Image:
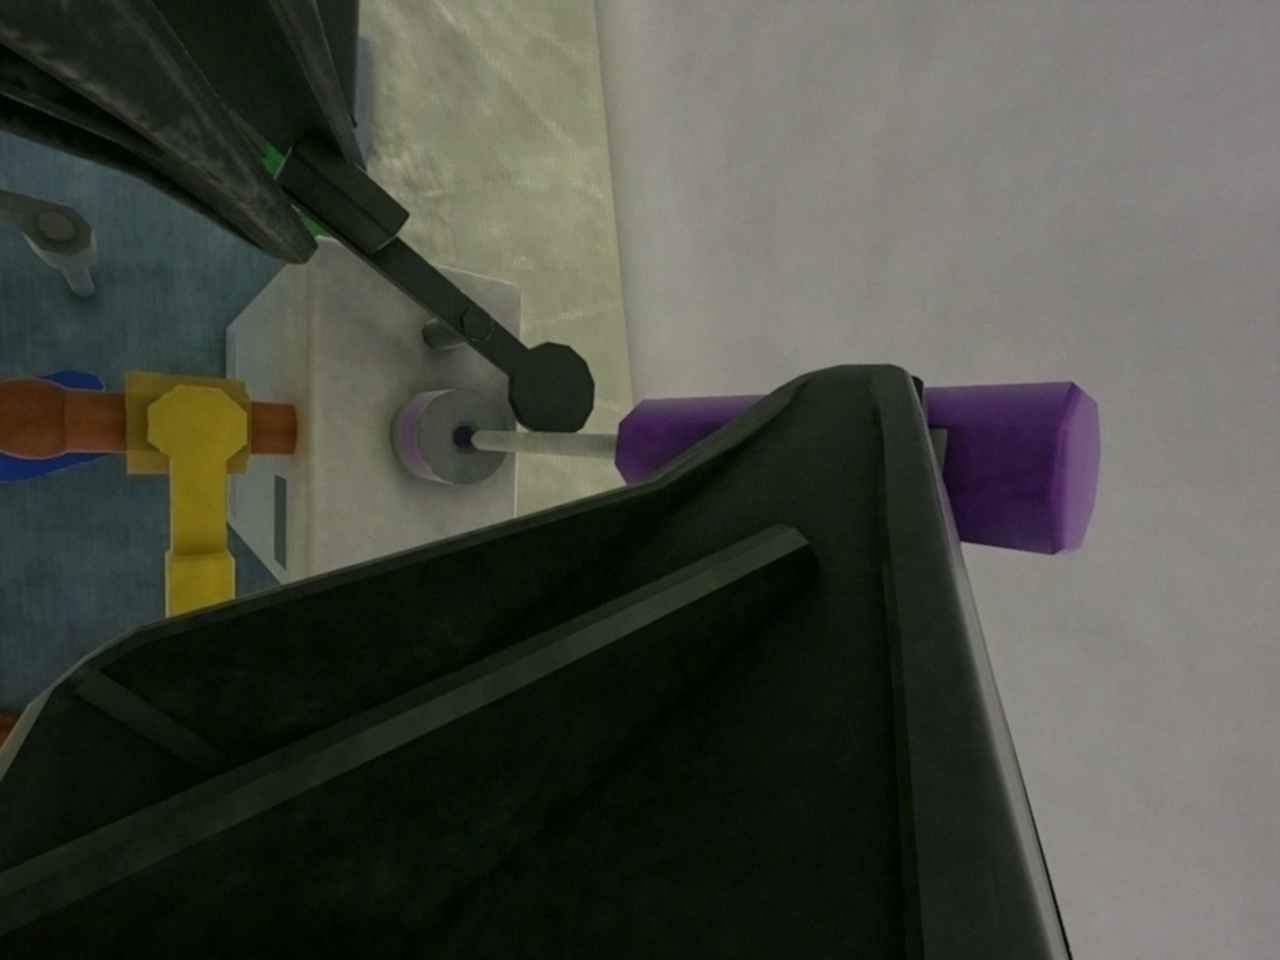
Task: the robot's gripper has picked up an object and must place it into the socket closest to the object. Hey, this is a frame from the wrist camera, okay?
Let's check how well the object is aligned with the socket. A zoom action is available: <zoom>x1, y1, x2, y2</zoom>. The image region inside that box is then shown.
<zoom>430, 380, 550, 500</zoom>
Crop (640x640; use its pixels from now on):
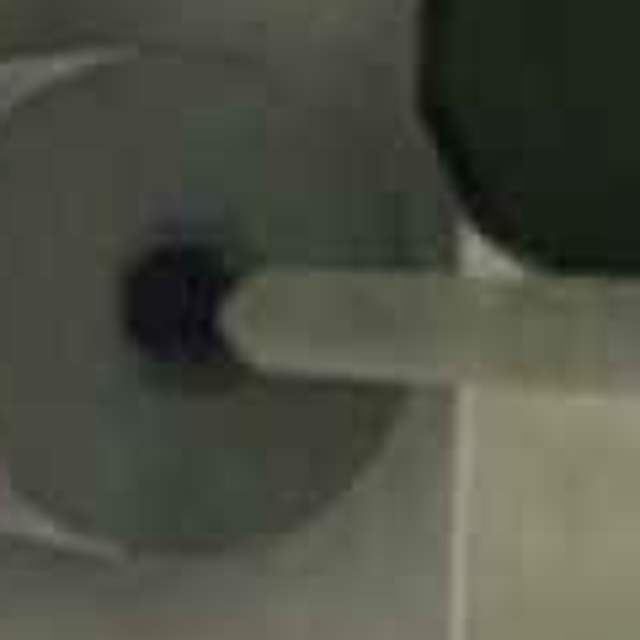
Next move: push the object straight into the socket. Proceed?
No. Shift the object 2.2 mm away from the camera. Then push it straight in.
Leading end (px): [241, 318]
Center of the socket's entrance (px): [193, 306]
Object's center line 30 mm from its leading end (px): [549, 335]
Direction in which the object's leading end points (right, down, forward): [-0.67, -0.08, 0.74]
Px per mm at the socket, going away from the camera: 17.5
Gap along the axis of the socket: 10.8 mm
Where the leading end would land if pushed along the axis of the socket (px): [153, 313]
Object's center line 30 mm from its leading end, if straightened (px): [542, 335]
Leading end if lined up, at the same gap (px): [282, 311]
